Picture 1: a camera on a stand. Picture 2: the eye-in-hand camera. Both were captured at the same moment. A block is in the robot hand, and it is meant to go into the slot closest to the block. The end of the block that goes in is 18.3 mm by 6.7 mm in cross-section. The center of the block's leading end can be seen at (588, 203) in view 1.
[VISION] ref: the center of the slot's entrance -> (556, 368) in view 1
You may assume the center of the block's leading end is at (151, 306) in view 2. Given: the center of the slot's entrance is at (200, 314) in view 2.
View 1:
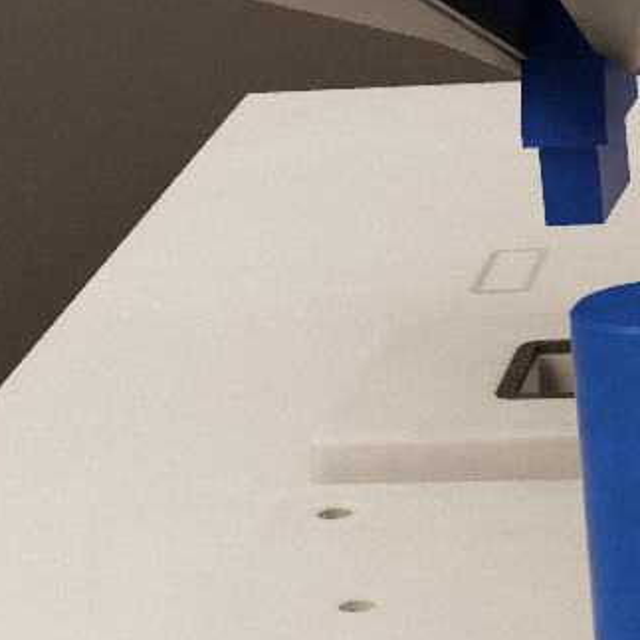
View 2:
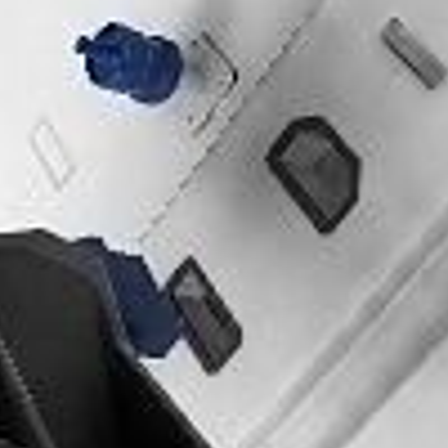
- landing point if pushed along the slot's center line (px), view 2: (237, 319)
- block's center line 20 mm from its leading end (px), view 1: (573, 33)
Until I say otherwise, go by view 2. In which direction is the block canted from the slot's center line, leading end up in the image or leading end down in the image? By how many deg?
up, 1°
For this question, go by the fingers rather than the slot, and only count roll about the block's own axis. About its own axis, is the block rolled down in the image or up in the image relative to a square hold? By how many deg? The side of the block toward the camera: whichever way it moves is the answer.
down, 1°
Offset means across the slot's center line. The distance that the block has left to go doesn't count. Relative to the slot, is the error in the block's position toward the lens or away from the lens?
Toward the lens
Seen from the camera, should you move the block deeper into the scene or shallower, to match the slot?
Deeper
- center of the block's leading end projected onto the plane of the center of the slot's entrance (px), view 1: (602, 385)
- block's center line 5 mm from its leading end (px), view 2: (130, 303)
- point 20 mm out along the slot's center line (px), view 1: (543, 204)
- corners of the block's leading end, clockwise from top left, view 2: (141, 255), (185, 334), (162, 359), (120, 280)
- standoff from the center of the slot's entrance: 21.9 mm
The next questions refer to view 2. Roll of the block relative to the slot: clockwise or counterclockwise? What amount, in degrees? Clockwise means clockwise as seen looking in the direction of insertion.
clockwise, 3°
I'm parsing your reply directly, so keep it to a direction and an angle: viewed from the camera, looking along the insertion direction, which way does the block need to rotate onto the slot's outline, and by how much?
counterclockwise 3°
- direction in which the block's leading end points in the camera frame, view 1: [0.12, 0.96, 0.26]
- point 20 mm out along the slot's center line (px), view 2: (122, 303)
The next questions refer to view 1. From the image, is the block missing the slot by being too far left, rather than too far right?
No
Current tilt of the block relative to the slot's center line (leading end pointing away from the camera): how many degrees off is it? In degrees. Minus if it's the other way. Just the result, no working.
1
